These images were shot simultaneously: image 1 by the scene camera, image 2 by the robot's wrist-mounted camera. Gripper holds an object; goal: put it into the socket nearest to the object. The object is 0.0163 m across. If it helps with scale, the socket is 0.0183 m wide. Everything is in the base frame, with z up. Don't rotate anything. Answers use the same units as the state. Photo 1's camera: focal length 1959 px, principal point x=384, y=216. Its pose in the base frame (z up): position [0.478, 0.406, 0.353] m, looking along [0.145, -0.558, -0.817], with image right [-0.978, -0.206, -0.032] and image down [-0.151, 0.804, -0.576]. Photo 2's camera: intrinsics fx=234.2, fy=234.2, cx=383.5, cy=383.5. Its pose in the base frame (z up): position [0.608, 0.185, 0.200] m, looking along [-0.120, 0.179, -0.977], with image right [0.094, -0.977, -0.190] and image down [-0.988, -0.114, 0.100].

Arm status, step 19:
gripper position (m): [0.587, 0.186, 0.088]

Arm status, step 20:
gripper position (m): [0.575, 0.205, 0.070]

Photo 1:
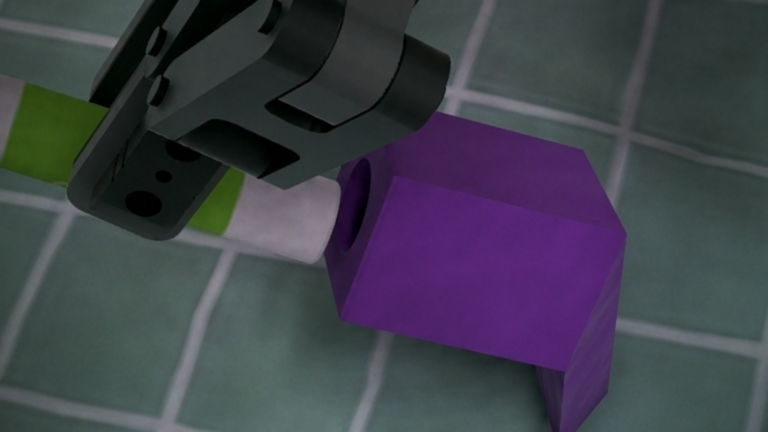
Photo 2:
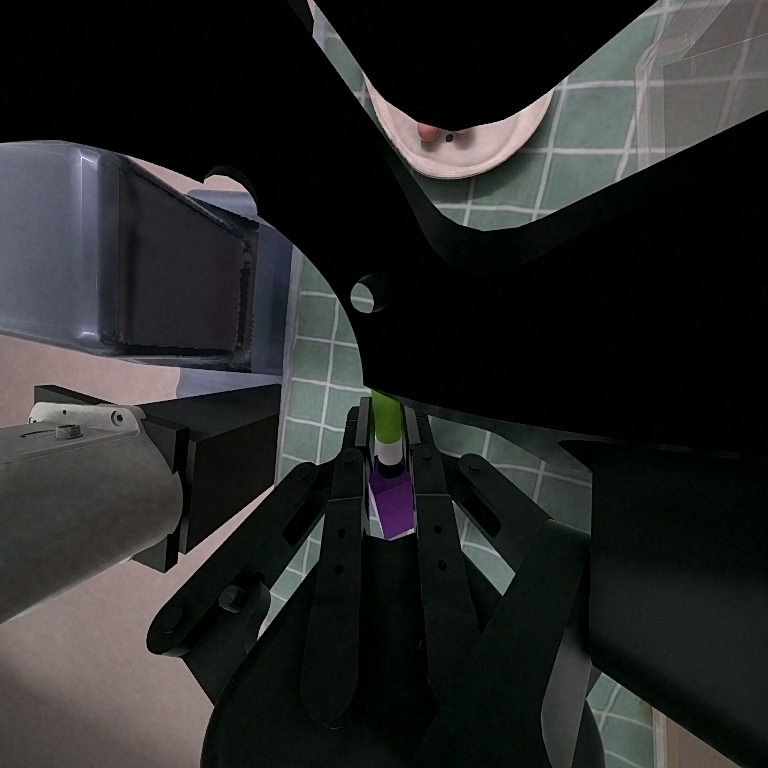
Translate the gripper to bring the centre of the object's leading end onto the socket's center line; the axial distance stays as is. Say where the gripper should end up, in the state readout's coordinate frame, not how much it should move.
[0.573, 0.204, 0.076]

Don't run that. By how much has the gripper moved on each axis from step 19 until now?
[-0.012, 0.019, -0.018]

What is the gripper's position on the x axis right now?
0.575 m
